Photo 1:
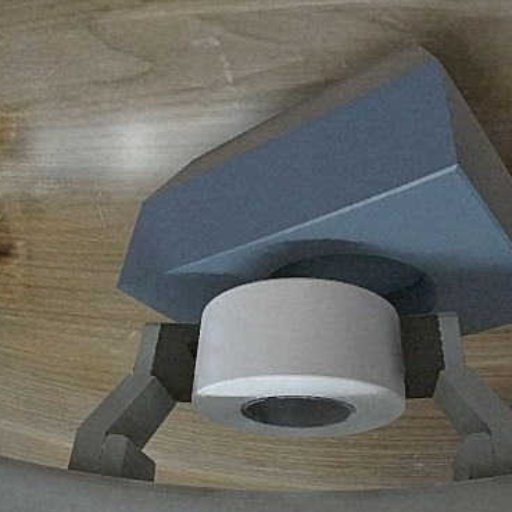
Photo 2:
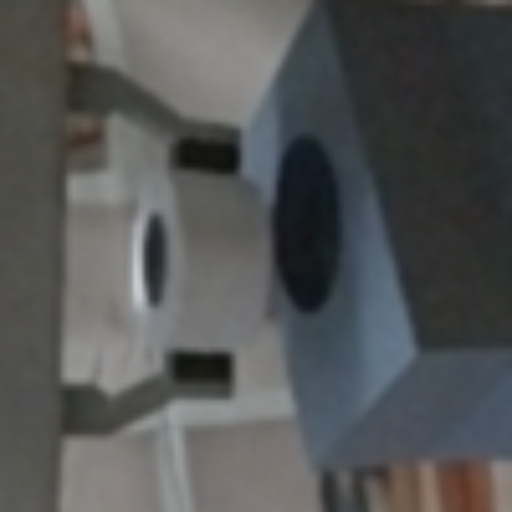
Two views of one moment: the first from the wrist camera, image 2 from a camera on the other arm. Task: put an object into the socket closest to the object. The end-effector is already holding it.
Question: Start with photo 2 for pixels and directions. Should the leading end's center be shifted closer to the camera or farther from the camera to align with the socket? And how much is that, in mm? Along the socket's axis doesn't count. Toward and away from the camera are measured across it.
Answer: Closer, 13 mm

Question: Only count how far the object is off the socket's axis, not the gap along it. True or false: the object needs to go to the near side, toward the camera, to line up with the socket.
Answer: True

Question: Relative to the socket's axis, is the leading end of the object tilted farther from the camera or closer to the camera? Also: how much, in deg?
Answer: Closer, 1°

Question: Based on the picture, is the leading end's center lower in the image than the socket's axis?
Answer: Yes

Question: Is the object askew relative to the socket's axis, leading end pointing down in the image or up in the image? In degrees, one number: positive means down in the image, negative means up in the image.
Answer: +3

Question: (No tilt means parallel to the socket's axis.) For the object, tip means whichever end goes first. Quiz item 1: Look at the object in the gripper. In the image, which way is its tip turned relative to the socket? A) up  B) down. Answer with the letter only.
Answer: B
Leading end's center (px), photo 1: (300, 326)
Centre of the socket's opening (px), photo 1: (349, 300)
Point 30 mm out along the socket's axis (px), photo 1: (345, 394)
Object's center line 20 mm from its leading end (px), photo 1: (298, 395)
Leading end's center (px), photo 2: (242, 265)
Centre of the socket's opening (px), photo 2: (305, 225)
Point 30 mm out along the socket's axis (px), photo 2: (201, 221)
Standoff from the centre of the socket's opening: 15 mm
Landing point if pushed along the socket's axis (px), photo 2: (290, 265)
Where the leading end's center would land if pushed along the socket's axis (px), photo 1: (304, 280)
